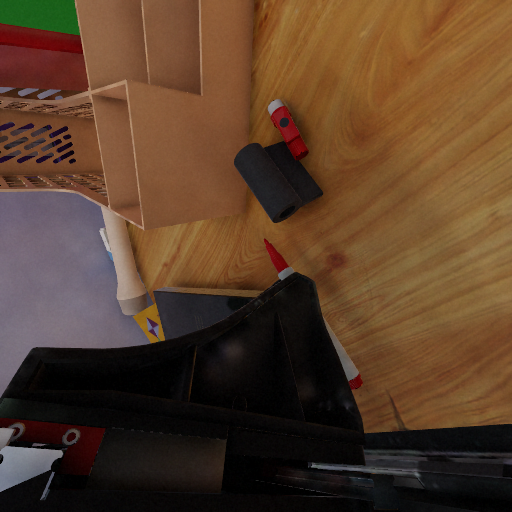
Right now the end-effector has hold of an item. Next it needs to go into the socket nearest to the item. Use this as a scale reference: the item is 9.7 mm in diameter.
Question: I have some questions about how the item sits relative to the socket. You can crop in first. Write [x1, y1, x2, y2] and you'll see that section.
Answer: [190, 170, 310, 290]
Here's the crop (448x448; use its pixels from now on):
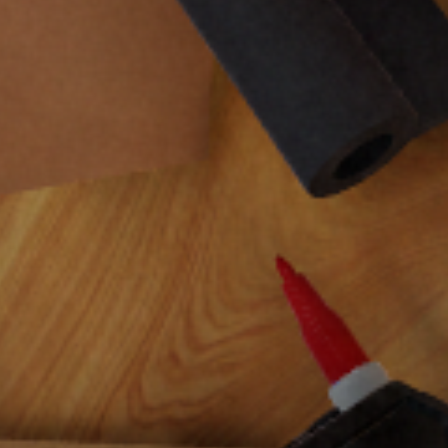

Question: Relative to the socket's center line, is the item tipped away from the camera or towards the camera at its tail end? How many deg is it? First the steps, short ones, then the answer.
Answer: If it were straight, the item would be seen about 74° from end-on
It's seen about 72° from end-on
Its tail end leans 74 - 72 = 2° towards the camera, so its leading end points away from the camera
So: towards, 2°

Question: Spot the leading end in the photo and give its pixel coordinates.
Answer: [277, 256]

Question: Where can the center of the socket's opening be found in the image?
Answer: [363, 157]

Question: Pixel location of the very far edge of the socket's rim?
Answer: [367, 167]

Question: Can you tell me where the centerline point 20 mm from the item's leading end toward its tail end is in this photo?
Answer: [339, 355]

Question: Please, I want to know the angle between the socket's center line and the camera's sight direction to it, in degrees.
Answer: 72°

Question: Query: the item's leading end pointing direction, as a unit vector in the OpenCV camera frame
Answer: [-0.50, -0.82, 0.27]

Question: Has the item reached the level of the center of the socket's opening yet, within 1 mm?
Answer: no

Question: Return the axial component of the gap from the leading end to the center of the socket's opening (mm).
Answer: 6.1 mm

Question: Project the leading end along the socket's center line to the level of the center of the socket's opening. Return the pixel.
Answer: [258, 227]
